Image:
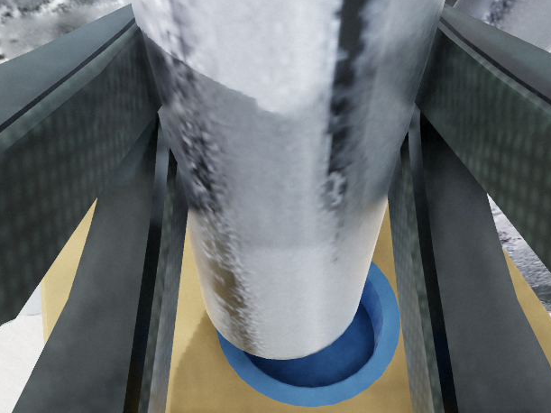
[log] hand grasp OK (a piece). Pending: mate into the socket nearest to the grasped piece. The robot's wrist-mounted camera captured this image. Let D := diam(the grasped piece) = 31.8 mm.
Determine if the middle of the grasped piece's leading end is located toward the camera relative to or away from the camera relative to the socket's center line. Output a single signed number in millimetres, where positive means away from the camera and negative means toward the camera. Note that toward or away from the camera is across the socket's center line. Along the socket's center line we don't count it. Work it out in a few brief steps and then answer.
Leading end at (281, 283), socket at (307, 311)
Gap along the axis ≈ 14.5 mm
Pushed straight in, it lands at (281, 313)
Its miss has a component of 4.1 px toward the camera
Scale that way ≈ 4.11 px/mm
Offset = 4.1 / 4.11 = 1.0 mm
So: -1.0
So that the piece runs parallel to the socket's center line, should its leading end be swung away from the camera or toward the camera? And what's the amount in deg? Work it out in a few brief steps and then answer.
Leading end at (281, 283)
50 mm back along its center line: (285, 97)
If it were straight, that would be at (284, 96)
The difference has a component of 0.6 px toward the camera
At about 5.31 px/mm, that's 0.6 / 5.31 = 0.1 mm
Its tail end leans asin(0.1 / 50) = 0° that way
So: 0 deg
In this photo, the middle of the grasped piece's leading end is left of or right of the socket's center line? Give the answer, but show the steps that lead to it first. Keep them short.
Leading end at (281, 283), socket at (307, 311)
Gap along the axis ≈ 14.5 mm
Pushed straight in, it lands at (281, 313)
Its miss has a component of 26.6 px left
Scale that way ≈ 4.43 px/mm
Offset = 26.6 / 4.43 = 6.0 mm
So: left
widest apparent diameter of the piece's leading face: 157 px
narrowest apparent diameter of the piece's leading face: 141 px
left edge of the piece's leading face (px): (203, 277)
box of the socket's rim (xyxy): [233, 248, 382, 387]
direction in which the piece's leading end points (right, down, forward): [-0.02, 0.61, 0.79]
